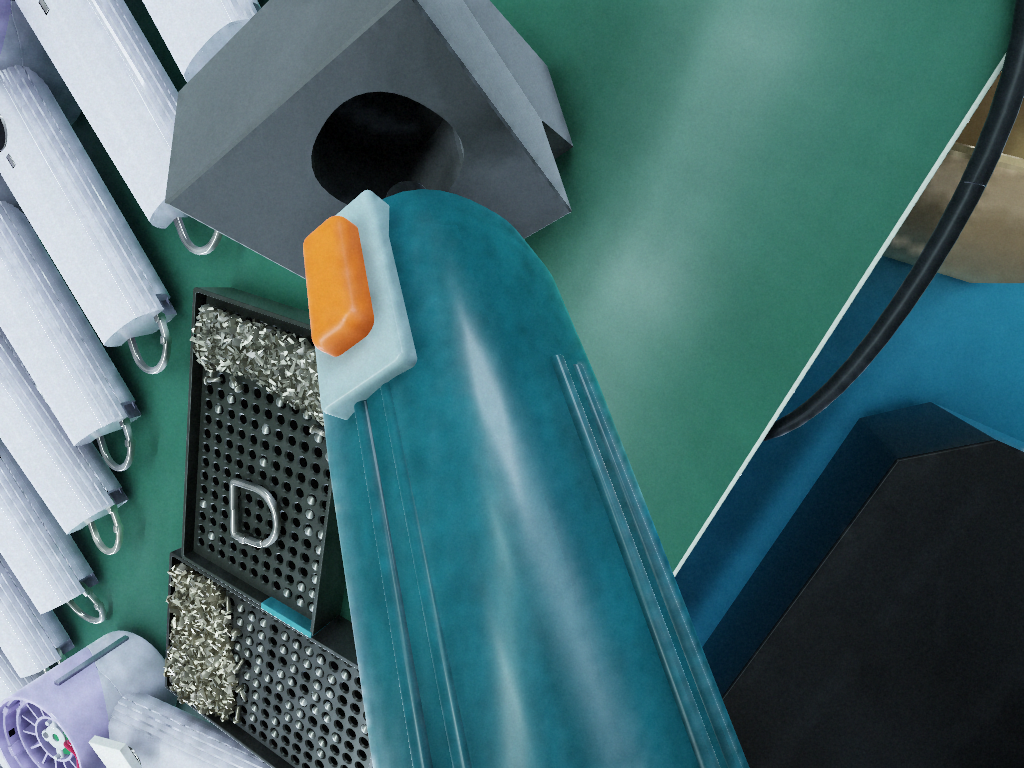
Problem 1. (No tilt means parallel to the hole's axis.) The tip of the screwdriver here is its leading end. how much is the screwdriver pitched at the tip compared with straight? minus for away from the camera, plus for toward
-6°

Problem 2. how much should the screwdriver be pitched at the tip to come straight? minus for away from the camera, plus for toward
+6°

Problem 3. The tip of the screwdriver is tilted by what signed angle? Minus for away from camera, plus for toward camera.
-6°

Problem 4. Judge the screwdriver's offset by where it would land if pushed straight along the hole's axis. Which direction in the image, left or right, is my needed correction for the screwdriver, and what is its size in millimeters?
Left, 2 mm

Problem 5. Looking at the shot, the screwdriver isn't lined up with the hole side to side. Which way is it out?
Right

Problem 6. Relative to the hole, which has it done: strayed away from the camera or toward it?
away

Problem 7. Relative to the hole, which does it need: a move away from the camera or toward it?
toward

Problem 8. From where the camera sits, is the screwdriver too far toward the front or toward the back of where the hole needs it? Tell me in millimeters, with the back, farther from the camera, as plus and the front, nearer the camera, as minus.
+7 mm

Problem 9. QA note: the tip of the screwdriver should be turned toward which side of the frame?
Right

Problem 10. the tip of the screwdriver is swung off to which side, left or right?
left

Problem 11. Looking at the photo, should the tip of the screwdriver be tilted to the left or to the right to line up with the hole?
To the right.
